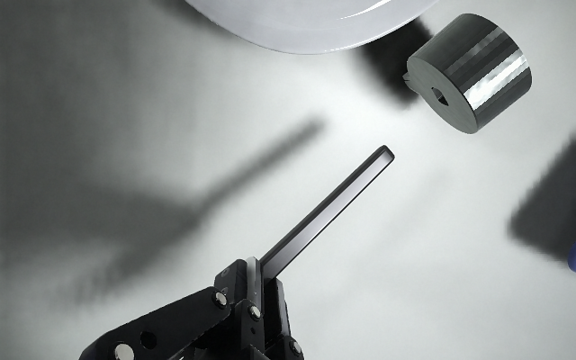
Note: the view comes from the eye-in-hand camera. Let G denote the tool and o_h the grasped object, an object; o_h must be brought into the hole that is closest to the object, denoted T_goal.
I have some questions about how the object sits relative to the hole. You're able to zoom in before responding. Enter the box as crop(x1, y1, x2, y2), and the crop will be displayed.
crop(310, 0, 530, 220)
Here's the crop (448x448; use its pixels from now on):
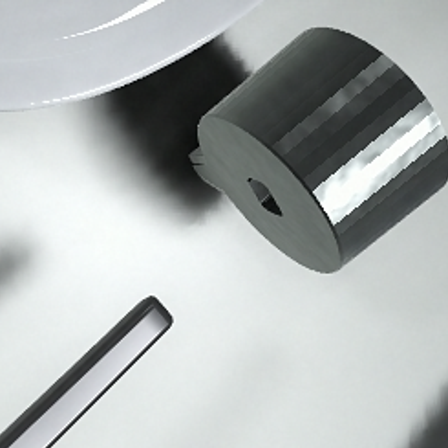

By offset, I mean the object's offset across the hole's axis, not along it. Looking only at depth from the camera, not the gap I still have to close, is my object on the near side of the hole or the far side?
It's on the near side.

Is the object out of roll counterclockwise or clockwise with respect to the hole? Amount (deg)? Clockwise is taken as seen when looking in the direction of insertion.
14° counterclockwise

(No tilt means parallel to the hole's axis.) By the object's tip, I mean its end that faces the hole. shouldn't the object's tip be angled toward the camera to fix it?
yes

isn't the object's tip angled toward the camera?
no

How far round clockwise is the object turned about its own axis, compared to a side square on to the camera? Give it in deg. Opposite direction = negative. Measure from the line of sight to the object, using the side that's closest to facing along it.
20

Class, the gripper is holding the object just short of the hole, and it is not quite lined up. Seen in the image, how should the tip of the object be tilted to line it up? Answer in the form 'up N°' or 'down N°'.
down 5°

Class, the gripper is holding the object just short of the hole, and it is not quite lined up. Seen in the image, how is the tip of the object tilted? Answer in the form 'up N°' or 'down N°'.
up 5°

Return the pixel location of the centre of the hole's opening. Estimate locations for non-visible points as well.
[264, 197]

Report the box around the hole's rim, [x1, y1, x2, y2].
[247, 178, 282, 216]

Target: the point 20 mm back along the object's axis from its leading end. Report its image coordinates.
[105, 362]

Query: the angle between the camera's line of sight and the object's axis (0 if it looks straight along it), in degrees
74

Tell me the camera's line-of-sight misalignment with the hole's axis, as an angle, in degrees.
73

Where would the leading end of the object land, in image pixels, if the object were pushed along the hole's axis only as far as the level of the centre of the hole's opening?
[286, 205]
